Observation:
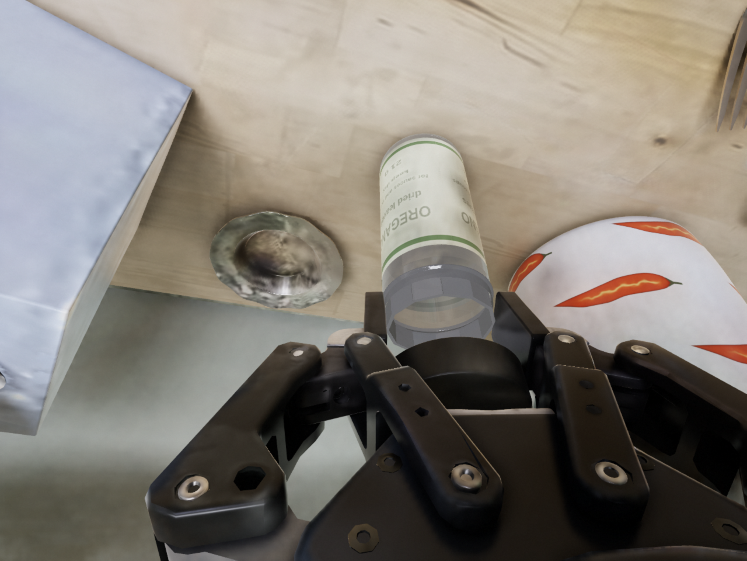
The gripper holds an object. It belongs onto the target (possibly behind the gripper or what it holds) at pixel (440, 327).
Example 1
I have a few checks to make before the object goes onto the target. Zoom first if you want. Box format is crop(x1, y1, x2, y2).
crop(290, 210, 560, 480)
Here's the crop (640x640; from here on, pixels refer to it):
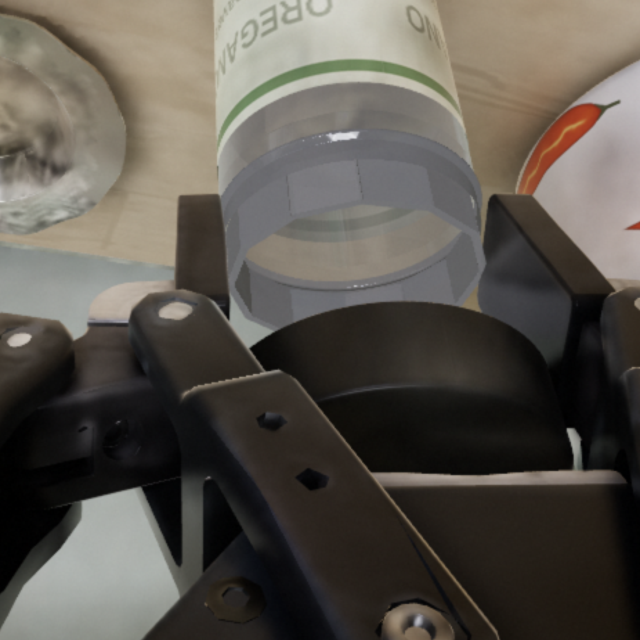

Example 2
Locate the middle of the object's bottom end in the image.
[378, 407]

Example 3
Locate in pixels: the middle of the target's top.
[355, 278]

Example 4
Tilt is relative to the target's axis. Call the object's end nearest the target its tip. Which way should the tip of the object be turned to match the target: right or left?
Right

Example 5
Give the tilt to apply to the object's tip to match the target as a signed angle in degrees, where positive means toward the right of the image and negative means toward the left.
+2°

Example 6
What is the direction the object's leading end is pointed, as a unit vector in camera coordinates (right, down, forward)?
[-0.02, -0.68, 0.73]

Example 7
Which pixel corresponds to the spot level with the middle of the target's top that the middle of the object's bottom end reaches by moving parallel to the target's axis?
[357, 259]

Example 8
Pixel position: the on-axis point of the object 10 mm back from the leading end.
[389, 467]

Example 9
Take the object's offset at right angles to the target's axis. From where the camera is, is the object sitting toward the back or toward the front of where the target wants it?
front

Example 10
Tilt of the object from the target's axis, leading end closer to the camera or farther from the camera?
Farther

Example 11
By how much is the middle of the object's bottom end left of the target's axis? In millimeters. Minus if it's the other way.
-0.7

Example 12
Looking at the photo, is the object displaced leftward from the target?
No

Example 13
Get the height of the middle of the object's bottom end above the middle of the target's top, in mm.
26.7

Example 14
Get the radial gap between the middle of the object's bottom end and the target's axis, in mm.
5.9
